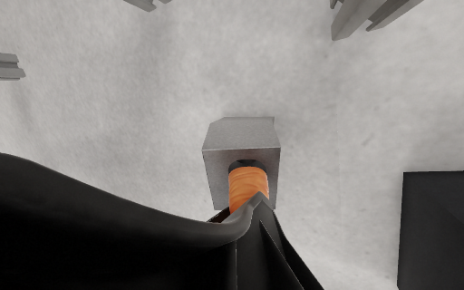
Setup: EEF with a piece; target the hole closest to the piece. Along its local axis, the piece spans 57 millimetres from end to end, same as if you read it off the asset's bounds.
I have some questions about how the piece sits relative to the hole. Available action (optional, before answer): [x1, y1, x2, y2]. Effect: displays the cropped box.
[170, 120, 270, 220]
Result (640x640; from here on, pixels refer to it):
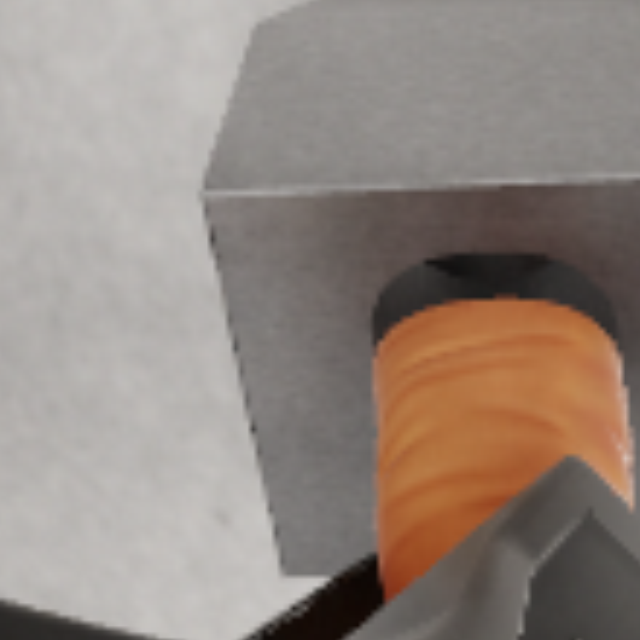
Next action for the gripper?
It's lined up and straight, so push it straight in.
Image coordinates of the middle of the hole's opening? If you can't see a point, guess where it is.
(490, 347)
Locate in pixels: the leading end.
(493, 379)
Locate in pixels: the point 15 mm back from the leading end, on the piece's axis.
(500, 474)
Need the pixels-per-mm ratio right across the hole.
7.7
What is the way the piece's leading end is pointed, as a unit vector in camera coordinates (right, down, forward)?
[0.02, -0.57, 0.82]
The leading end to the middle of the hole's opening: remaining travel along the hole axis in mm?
5.8 mm
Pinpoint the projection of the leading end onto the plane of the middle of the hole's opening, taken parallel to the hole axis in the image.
(492, 348)
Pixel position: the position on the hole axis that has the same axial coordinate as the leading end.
(491, 379)
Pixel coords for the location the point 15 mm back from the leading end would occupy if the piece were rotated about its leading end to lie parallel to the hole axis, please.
(497, 472)
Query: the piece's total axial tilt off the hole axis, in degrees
2.1°
